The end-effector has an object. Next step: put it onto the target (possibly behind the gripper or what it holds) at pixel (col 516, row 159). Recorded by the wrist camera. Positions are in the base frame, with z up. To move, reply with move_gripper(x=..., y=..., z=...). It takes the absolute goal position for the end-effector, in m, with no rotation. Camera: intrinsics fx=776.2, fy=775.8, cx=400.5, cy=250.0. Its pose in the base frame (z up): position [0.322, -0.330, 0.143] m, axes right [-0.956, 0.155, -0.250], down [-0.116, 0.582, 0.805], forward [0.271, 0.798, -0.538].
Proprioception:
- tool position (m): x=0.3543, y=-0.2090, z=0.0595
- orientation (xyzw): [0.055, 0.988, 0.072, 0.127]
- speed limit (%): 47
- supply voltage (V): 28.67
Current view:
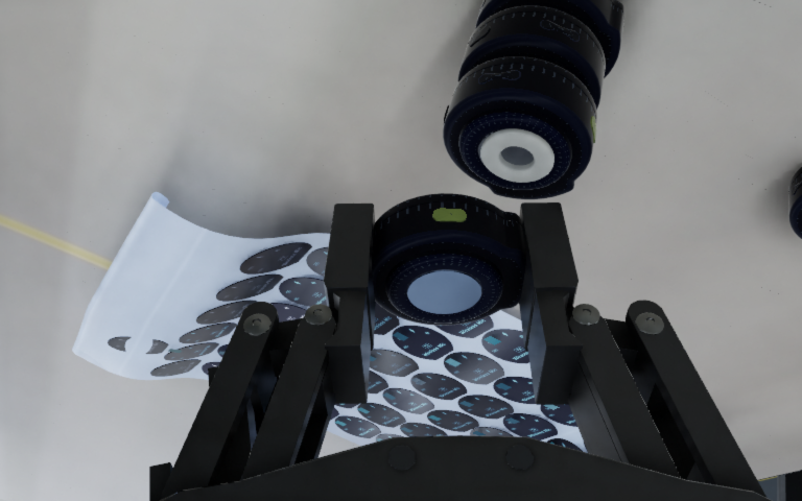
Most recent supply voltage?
28.67 V
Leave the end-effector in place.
move_gripper(x=0.3543, y=-0.2090, z=0.0595)
